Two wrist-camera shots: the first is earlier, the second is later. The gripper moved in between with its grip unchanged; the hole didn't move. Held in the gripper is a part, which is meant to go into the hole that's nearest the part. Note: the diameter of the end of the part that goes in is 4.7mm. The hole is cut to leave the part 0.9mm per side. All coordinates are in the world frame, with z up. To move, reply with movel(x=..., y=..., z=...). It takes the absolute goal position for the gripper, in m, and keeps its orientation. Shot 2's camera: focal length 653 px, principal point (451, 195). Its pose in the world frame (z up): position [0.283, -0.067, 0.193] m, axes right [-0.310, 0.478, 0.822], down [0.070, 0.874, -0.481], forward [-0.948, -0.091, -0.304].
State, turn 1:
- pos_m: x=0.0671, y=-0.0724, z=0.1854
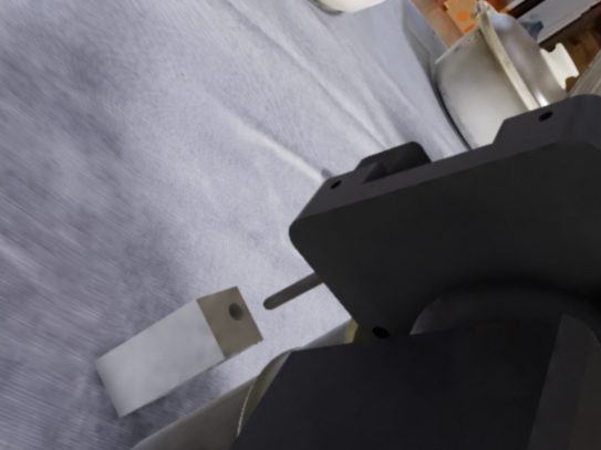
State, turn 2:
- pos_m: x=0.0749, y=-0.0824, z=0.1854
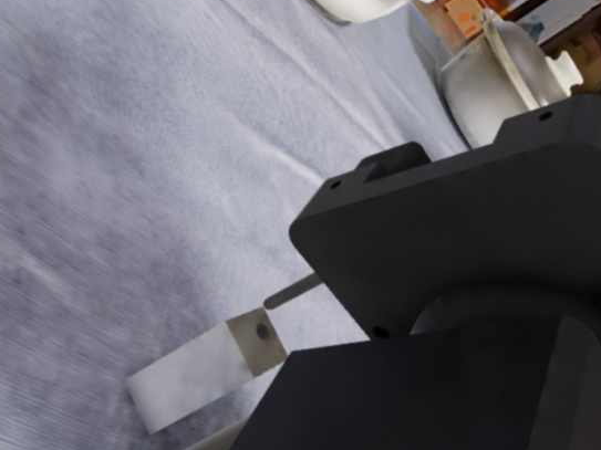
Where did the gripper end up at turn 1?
x=0.0671, y=-0.0724, z=0.1854
